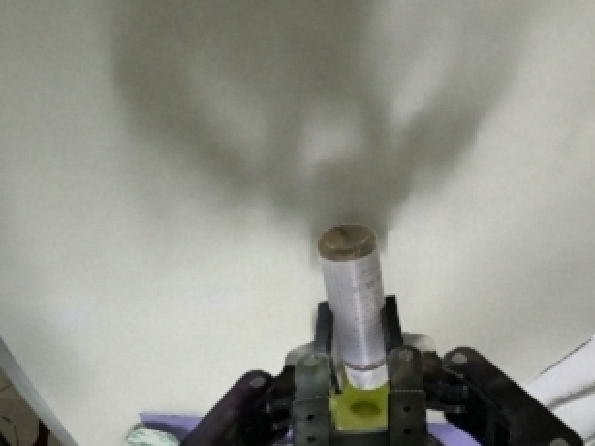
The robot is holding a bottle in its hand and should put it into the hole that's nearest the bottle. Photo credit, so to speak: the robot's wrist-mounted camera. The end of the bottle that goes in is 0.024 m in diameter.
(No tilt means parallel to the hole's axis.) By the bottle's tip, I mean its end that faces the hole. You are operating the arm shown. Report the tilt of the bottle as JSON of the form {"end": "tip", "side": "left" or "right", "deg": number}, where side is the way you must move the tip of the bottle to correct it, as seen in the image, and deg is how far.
{"end": "tip", "side": "left", "deg": 9}

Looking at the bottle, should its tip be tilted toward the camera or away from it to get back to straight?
away

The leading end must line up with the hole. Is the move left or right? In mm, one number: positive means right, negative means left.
-0.2
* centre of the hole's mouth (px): (366, 396)
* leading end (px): (368, 374)
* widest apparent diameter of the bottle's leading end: 43 px
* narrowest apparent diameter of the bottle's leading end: 31 px
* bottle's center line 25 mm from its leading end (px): (362, 336)
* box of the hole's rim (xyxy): [343, 375, 389, 417]
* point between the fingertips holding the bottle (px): (359, 316)
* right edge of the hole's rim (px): (389, 398)
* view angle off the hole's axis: 27°
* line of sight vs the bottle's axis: 44°
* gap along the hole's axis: 22.6 mm
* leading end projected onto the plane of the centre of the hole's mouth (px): (366, 395)
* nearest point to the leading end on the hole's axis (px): (368, 374)
